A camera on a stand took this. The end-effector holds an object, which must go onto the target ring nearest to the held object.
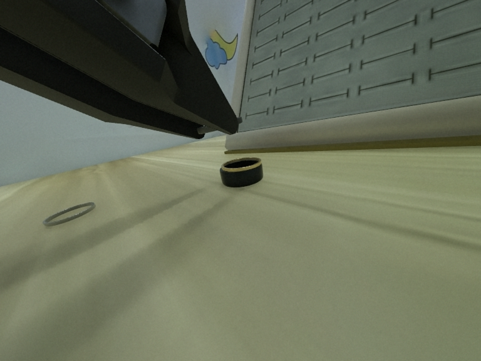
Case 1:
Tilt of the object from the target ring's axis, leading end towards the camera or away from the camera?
away
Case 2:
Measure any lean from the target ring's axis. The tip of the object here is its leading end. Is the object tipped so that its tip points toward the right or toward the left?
Its tip points toward the right.
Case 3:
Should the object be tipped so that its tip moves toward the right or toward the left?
Its tip should move toward the left.
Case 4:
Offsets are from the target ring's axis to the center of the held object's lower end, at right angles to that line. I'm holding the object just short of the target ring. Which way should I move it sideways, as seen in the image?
Right.
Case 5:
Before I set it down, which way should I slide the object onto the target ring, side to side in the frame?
Right
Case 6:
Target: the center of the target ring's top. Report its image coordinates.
(241, 162)
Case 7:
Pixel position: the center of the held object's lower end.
(220, 127)
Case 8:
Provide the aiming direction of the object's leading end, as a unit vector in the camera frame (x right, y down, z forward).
[0.24, 0.88, 0.41]
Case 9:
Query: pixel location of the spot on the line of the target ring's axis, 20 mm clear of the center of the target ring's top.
(234, 122)
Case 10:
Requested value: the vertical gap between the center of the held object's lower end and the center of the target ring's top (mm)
19
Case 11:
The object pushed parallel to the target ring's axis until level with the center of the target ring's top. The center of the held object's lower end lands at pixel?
(228, 166)
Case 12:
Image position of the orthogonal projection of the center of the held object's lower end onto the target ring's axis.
(234, 125)
